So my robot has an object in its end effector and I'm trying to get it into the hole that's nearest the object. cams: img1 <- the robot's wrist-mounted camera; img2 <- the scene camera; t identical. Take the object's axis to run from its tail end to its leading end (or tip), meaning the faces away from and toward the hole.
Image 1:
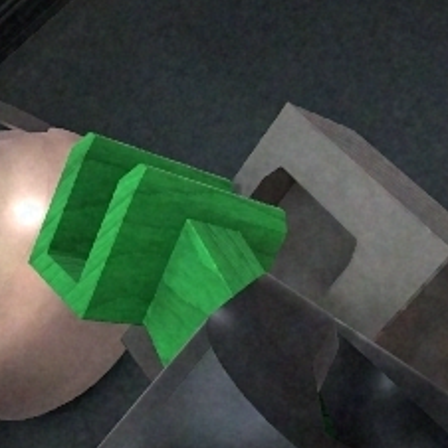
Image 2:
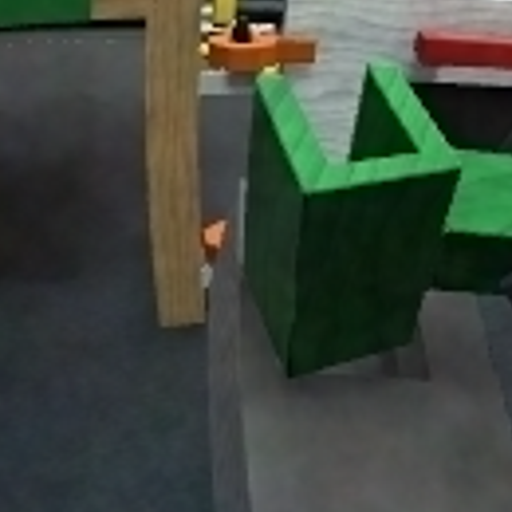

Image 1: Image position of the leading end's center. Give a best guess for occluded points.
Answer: [233, 254]

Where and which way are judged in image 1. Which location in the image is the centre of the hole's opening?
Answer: [272, 260]

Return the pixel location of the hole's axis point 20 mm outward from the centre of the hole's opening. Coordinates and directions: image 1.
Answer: [216, 258]

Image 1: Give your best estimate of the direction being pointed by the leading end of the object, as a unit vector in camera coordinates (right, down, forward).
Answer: [0.67, 0.16, 0.72]

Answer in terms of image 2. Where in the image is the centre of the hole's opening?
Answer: [346, 299]

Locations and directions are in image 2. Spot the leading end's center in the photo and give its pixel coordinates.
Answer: [321, 299]

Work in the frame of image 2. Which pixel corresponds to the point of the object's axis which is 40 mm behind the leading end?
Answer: [351, 113]

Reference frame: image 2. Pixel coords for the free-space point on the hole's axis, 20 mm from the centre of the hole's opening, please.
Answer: [382, 223]

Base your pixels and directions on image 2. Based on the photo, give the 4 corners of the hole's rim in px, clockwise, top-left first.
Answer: [270, 221], [404, 243], [432, 381], [277, 368]

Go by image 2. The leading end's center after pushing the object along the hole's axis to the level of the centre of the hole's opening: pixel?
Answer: [315, 313]

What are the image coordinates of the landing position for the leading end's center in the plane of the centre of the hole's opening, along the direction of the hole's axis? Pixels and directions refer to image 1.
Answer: [243, 255]

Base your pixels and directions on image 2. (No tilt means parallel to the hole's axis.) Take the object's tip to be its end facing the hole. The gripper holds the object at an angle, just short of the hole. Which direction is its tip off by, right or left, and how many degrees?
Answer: Right, 10 degrees

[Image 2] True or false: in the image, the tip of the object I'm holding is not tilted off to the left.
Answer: True

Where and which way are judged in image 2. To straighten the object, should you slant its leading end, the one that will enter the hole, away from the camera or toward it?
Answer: toward

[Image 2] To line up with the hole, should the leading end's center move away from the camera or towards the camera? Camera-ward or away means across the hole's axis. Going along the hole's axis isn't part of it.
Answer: Away

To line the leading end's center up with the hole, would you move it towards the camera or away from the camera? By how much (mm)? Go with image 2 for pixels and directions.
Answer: Away, 6 mm

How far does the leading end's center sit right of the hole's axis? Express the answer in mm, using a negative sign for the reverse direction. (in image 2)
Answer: -4

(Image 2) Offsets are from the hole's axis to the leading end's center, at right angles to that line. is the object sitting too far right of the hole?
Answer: no

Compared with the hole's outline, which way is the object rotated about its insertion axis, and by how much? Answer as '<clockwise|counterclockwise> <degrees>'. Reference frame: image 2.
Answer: counterclockwise 16
